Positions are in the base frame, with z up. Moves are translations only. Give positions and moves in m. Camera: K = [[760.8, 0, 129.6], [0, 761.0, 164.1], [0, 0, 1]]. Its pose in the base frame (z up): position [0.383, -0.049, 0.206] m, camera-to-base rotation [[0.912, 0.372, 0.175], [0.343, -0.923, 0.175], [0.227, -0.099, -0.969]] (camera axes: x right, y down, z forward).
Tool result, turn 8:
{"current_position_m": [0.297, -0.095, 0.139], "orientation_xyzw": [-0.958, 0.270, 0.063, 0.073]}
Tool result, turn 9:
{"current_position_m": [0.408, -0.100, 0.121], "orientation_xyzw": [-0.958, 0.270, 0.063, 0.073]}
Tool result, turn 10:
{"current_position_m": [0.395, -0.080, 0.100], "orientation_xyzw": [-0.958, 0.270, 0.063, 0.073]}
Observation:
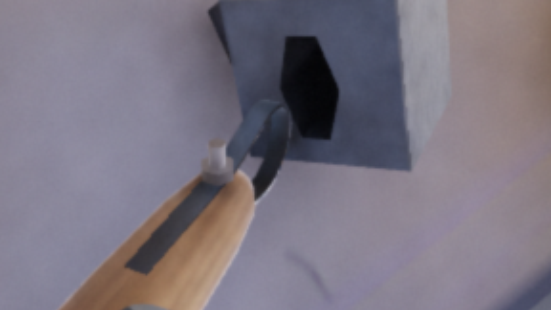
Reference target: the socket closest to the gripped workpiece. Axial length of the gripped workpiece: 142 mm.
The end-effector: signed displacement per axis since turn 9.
[-0.013, 0.020, -0.021]

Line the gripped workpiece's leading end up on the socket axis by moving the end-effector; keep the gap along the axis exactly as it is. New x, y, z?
[0.395, -0.076, 0.107]

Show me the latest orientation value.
[-0.958, 0.270, 0.063, 0.073]

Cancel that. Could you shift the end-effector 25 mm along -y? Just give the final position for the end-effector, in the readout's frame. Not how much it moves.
[0.395, -0.105, 0.100]
